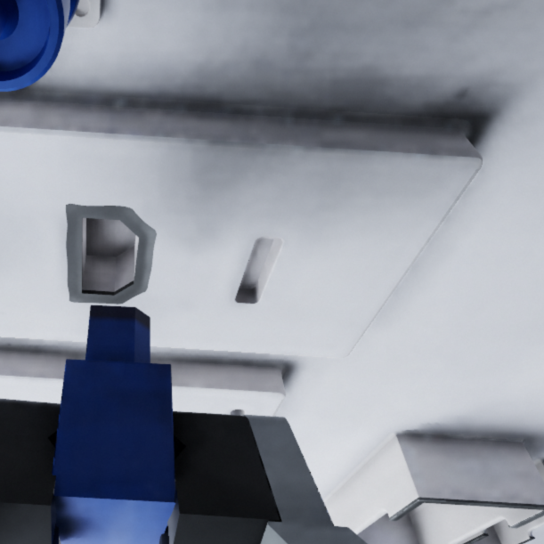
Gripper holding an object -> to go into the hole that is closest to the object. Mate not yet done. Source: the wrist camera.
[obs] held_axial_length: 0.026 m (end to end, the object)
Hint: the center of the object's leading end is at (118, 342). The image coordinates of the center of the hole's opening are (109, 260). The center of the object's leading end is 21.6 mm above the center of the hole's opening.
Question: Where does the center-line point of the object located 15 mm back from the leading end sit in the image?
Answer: (114, 438)
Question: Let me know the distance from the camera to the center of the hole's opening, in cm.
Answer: 8.9 cm
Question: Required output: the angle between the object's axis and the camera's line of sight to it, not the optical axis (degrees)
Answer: 55
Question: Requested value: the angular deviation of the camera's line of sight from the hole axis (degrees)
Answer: 43
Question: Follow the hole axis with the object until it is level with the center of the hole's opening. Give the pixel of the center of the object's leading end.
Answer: (122, 244)
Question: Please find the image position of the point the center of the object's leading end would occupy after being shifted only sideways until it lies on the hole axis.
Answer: (102, 357)
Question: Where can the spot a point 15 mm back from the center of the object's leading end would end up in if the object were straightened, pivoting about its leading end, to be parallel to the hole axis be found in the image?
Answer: (115, 436)
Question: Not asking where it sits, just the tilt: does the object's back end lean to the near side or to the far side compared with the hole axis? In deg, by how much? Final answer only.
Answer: 2° to the far side
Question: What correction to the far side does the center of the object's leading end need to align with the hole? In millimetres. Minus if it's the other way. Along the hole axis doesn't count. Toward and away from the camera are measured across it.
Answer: +4.1
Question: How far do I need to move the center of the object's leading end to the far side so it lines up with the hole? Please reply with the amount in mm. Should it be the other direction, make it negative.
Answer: +4.1
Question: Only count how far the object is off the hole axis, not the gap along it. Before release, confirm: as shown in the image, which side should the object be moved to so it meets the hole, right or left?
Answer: Left
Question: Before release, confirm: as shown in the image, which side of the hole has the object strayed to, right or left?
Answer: Right
